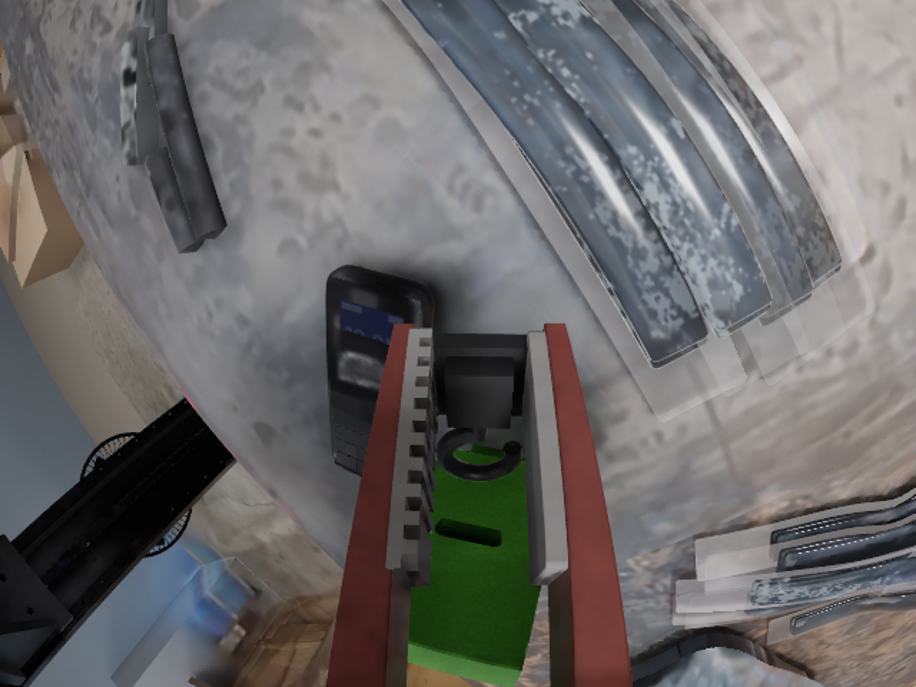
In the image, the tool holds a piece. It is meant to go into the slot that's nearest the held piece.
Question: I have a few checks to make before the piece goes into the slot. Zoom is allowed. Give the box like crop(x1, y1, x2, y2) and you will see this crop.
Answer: crop(340, 270, 680, 610)
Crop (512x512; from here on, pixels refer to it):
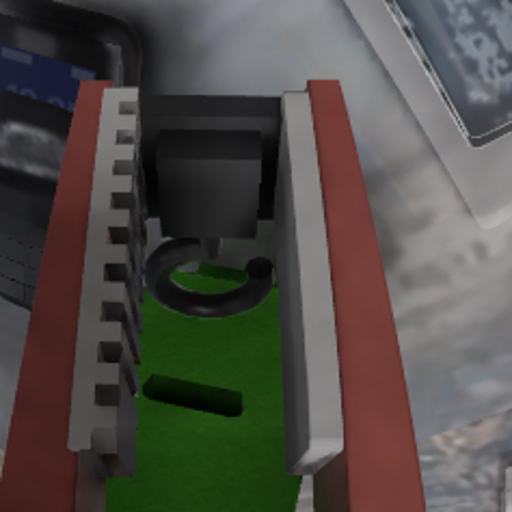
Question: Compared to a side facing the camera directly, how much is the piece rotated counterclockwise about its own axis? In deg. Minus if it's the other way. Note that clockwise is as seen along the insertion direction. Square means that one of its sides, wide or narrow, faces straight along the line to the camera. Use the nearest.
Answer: -1
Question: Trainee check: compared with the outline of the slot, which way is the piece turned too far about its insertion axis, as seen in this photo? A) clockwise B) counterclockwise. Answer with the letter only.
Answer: B
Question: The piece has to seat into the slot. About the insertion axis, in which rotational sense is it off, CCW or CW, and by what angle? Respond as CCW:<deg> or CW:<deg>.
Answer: CCW:13
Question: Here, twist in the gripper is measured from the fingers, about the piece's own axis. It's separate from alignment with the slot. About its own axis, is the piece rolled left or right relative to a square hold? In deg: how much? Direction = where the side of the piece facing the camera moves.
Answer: left, 2°
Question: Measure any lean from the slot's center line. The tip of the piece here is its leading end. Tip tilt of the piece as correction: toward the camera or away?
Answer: As correction, the tip should be tilted 2° toward the camera.
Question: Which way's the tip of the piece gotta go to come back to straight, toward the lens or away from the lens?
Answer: Toward
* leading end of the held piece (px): (208, 313)
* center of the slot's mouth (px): (193, 395)
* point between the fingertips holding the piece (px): (209, 134)
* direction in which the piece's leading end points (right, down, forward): [0.03, 0.77, 0.64]
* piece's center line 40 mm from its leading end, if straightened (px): (203, 124)
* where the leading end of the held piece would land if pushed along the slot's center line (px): (209, 395)
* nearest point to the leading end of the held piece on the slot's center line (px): (188, 314)
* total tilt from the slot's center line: 2°
